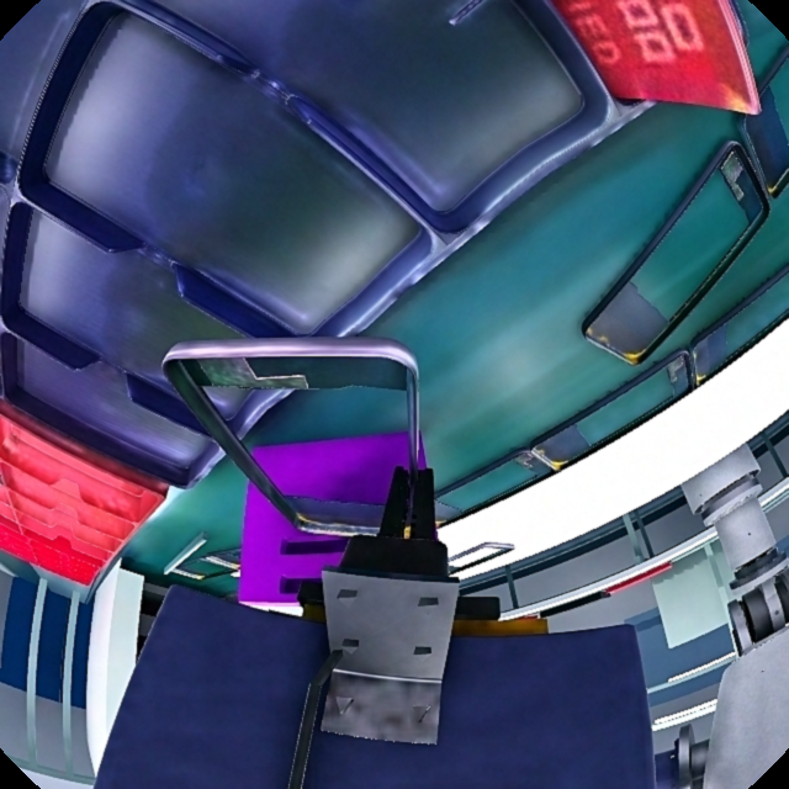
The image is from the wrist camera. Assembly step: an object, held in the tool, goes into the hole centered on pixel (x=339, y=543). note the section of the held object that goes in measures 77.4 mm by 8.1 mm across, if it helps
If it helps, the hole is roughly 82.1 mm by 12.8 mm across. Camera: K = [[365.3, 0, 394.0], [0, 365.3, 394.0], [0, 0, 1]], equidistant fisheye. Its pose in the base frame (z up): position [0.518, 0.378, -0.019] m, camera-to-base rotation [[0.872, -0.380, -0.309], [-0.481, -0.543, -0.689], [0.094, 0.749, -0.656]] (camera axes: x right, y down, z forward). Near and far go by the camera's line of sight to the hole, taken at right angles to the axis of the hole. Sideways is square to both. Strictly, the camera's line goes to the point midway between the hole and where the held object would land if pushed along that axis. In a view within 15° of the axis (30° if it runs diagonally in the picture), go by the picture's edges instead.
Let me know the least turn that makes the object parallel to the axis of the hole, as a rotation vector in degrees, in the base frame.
[-3, 2, 0]

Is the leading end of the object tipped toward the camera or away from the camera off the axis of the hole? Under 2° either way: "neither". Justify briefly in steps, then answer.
If it were straight, the object would be seen about 21° from end-on
It's seen about 18° from end-on
Its back end leans 21 - 18 = 3° toward the camera, so its leading end points away from the camera
=> Away

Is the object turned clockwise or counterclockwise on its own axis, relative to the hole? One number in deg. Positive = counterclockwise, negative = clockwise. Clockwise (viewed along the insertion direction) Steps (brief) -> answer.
Across its leading end, its midline runs from (306, 527) to (409, 534)
Matched to the hole, that would run from (305, 535) to (409, 526)
So it's rolled about 10° clockwise
=> -10

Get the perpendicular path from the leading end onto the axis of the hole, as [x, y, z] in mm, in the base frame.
[-11.0, 5.2, 5.3]

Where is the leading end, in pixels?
(356, 531)

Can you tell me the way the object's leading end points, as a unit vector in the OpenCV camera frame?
[0.05, 0.60, 0.79]

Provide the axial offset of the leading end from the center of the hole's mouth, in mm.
5.1 mm

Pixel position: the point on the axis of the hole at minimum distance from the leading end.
(338, 540)

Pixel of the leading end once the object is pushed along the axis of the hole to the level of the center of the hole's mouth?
(358, 534)
